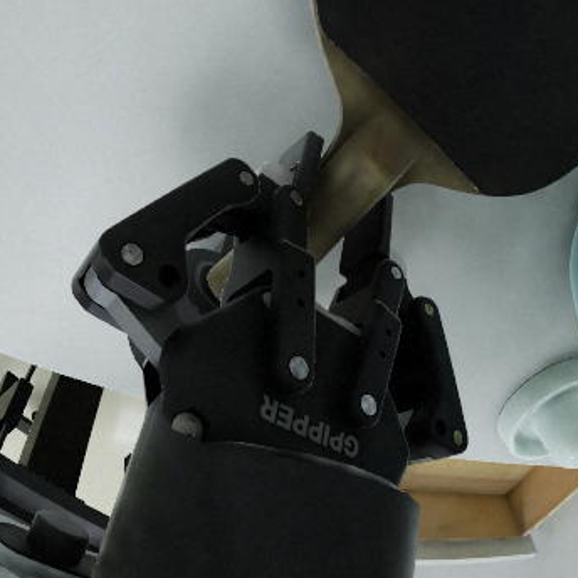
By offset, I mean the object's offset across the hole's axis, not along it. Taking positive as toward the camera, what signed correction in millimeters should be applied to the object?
-8 mm
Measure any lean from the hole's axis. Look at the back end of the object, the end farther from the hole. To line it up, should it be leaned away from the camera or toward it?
Toward it
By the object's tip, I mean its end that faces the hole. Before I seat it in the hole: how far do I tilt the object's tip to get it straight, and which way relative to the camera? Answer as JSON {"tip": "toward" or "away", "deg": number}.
{"tip": "away", "deg": 3}
